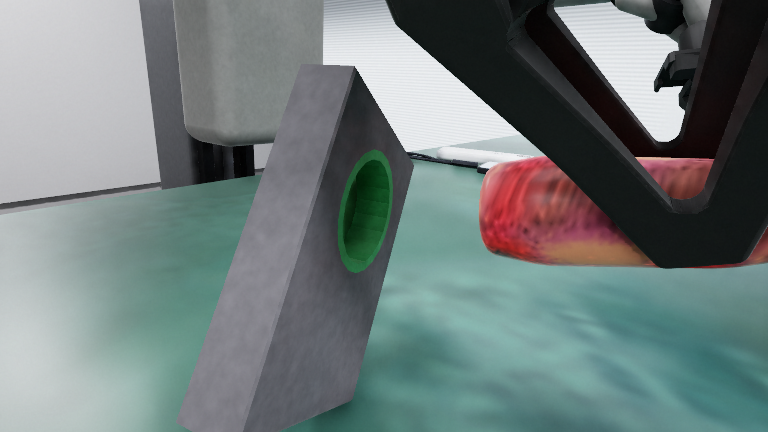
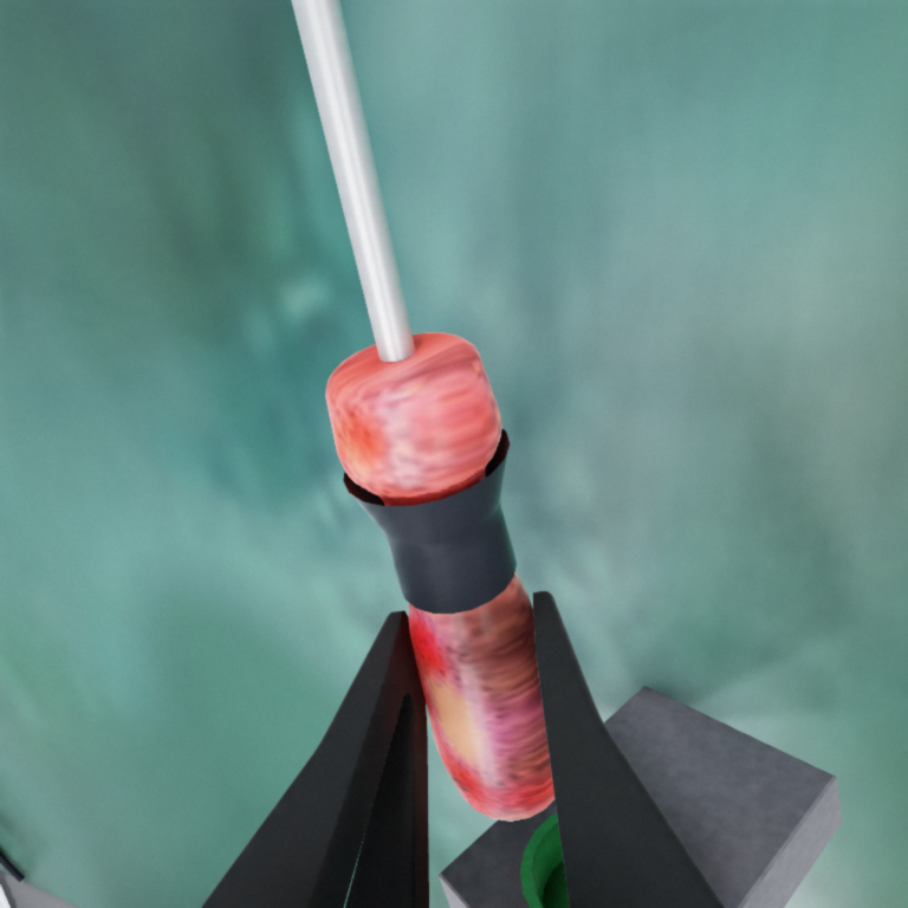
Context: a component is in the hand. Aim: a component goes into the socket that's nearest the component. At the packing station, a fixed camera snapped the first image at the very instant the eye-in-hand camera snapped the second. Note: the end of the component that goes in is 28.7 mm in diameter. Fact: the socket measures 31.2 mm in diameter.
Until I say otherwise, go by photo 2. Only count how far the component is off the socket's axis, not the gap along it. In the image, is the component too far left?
Yes
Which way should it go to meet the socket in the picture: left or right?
Right
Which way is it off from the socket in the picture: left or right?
Left
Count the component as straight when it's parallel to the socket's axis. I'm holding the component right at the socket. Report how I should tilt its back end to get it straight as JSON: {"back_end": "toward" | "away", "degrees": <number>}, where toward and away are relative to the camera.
{"back_end": "away", "degrees": 12}
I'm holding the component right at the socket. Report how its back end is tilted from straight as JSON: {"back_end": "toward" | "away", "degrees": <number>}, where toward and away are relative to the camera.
{"back_end": "toward", "degrees": 12}
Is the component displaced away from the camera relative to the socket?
Yes
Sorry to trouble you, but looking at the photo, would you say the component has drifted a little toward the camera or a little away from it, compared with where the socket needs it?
away
